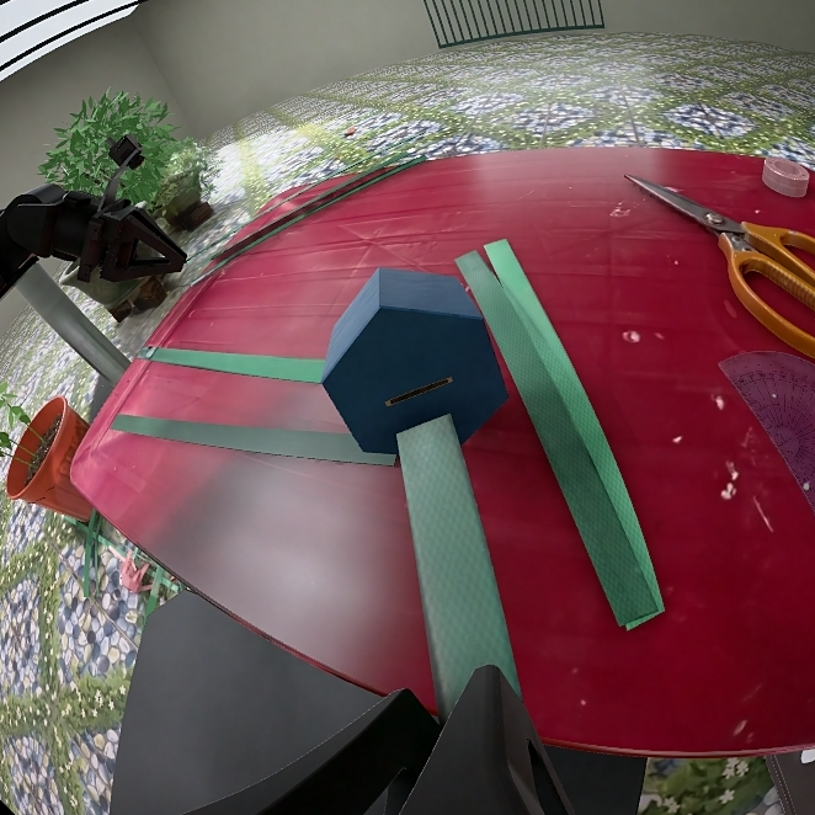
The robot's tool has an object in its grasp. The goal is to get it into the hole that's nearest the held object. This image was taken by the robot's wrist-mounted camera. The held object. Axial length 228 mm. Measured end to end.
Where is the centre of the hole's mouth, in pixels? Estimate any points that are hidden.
(418, 391)

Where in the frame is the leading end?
(423, 423)

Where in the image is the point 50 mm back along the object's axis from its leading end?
(452, 600)

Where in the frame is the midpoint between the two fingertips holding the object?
(458, 700)

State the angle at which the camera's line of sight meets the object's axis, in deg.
48°

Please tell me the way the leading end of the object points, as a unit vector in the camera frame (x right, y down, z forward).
[-0.12, -0.65, 0.75]

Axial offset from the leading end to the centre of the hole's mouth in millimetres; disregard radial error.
6 mm

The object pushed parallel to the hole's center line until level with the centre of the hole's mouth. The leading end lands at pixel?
(421, 411)

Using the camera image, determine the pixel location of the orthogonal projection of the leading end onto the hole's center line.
(420, 402)

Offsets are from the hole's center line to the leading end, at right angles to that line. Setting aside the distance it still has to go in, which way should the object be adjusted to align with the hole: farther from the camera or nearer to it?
Nearer

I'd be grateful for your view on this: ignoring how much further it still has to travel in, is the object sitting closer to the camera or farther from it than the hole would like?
farther

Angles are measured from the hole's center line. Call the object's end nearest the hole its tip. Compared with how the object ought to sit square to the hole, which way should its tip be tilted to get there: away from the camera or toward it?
Away from the camera

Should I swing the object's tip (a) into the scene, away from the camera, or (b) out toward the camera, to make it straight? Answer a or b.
a
